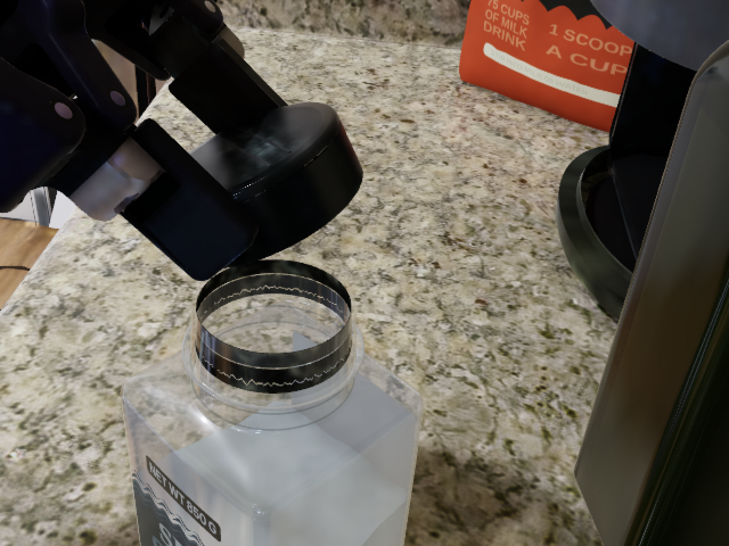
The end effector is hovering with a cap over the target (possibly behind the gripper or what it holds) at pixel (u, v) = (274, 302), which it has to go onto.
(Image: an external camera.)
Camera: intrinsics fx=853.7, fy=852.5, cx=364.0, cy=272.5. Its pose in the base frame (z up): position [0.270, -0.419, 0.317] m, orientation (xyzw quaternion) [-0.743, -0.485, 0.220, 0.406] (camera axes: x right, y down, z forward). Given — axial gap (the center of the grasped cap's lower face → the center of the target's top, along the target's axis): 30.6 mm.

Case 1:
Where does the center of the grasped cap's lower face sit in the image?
(273, 210)
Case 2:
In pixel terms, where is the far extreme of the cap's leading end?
(278, 172)
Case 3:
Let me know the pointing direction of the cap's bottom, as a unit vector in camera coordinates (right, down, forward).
[0.39, 0.79, 0.47]
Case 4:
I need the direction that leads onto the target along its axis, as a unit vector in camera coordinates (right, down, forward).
[-0.07, 0.82, 0.57]
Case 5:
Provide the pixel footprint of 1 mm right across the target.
3.4
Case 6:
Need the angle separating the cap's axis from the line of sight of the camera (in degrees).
68°
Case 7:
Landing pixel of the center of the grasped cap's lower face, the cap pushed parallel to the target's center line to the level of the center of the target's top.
(273, 298)
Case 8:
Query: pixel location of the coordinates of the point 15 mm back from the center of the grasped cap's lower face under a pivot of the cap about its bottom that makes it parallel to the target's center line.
(274, 162)
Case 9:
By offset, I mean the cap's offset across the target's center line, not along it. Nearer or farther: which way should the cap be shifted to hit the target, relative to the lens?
Nearer
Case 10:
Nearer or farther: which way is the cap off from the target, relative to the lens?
Farther
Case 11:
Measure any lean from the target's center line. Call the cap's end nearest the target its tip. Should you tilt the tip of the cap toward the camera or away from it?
away
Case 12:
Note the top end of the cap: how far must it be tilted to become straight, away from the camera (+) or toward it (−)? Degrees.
-7°
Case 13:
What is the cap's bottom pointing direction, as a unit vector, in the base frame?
[0.26, 0.37, -0.89]
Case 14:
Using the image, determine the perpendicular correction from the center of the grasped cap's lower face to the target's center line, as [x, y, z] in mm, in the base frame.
[2.3, -0.4, 0.0]
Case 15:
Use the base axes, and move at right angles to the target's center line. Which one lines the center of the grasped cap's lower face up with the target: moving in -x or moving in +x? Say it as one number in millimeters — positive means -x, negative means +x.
-2.3
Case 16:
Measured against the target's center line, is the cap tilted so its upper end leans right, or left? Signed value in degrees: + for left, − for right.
+26
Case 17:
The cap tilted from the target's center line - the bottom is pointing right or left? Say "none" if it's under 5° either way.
Right
